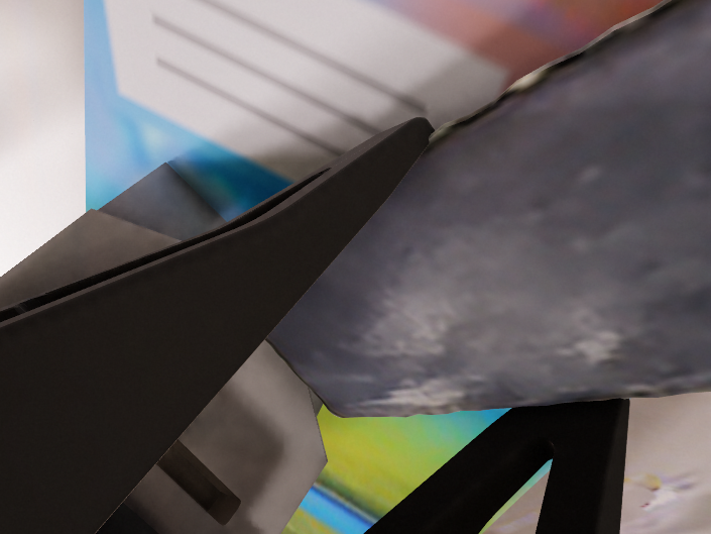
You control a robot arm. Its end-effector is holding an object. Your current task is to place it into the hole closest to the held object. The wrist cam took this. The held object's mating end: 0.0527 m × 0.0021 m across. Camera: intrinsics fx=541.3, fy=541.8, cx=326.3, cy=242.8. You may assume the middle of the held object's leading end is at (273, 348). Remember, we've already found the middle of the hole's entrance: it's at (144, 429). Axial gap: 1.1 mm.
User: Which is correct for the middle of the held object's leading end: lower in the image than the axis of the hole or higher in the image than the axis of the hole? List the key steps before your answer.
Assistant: Leading end at (273, 348), hole at (144, 429)
Gap along the axis ≈ 1.1 mm
Pushed straight in, it lands at (271, 348)
Its miss has a component of 86.4 px up in the image
Scale that way ≈ 4.55 px/mm
Offset = 86.4 / 4.55 = 19.0 mm
=> higher

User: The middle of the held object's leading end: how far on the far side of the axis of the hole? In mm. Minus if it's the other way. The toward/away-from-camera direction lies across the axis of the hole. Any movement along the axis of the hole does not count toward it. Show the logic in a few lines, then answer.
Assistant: Leading end at (273, 348), hole at (144, 429)
Gap along the axis ≈ 1.1 mm
Pushed straight in, it lands at (271, 348)
Its miss has a component of 118.5 px farther from the camera
Scale that way ≈ 4.11 px/mm
Offset = 118.5 / 4.11 = 28.8 mm
=> +28.8

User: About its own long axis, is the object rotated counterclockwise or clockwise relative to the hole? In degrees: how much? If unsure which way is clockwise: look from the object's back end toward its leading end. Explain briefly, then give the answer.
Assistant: Across its leading end, its midline runs from (204, 273) to (336, 415)
Matched to the hole, that would run from (205, 272) to (336, 416)
So it's rolled about 1° counterclockwise
=> counterclockwise, 1°

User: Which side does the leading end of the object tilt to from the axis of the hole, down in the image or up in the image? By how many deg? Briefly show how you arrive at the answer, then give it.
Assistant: Leading end at (273, 348)
50 mm back along its center line: (434, 300)
If it were straight, that would be at (415, 336)
The difference has a component of 40.2 px up in the image
At about 5.68 px/mm, that's 40.2 / 5.68 = 7.1 mm
Its back end leans asin(7.1 / 50) = 8° that way, so its leading end points down in the image
=> down, 8°

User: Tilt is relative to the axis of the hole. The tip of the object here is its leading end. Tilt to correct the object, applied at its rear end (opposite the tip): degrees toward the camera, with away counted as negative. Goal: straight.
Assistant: 6°

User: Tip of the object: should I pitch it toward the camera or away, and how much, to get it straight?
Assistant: Away, 6°

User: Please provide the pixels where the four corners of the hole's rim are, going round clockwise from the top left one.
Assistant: (29, 344), (56, 320), (242, 502), (223, 528)

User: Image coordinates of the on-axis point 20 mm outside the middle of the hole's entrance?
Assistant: (176, 438)

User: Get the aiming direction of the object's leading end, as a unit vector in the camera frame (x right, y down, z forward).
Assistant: [-0.65, 0.31, 0.70]
